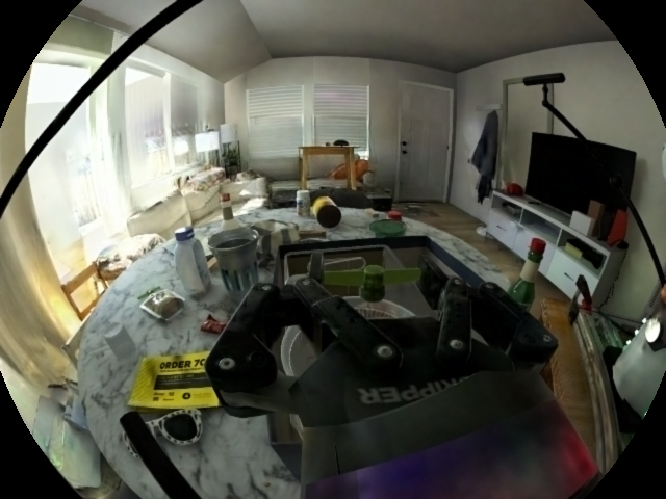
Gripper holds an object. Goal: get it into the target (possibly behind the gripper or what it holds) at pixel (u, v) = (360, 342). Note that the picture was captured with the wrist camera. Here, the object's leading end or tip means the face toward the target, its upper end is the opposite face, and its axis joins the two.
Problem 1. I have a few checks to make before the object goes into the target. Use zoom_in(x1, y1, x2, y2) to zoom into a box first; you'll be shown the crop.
zoom_in(240, 179, 560, 499)
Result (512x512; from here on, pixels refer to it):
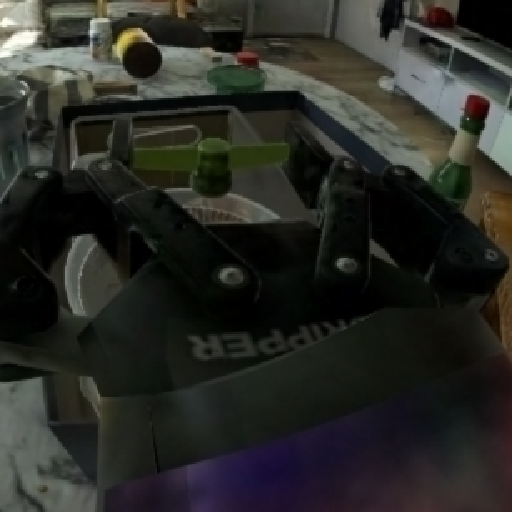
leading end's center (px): (210, 188)
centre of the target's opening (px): (192, 261)
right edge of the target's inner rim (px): (309, 268)
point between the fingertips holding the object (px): (207, 134)
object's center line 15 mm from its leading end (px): (213, 159)
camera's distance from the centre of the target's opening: 18.3 cm
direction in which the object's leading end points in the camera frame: [0.01, 0.90, 0.44]
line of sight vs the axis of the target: 43°
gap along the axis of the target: 34.6 mm
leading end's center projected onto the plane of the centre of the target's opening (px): (204, 245)
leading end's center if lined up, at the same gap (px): (197, 204)
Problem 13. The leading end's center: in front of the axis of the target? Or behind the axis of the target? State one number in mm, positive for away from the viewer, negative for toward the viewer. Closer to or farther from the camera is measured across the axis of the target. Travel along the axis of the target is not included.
11.6
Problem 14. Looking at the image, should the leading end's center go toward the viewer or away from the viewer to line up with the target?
toward
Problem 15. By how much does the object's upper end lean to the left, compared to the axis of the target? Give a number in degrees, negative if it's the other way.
0
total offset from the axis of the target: 12.5 mm
